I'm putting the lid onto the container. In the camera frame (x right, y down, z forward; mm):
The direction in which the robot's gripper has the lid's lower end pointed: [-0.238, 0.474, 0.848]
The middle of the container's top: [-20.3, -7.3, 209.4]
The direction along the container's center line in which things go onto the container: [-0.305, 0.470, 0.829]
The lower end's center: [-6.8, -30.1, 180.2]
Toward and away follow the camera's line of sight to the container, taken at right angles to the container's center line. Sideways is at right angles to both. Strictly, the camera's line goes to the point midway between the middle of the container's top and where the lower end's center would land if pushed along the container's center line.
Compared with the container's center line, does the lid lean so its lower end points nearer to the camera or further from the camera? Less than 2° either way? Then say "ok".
ok

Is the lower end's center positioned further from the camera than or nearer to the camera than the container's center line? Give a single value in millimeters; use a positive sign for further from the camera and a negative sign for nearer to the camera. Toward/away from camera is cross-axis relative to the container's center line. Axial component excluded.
+5.7

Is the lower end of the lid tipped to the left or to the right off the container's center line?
right
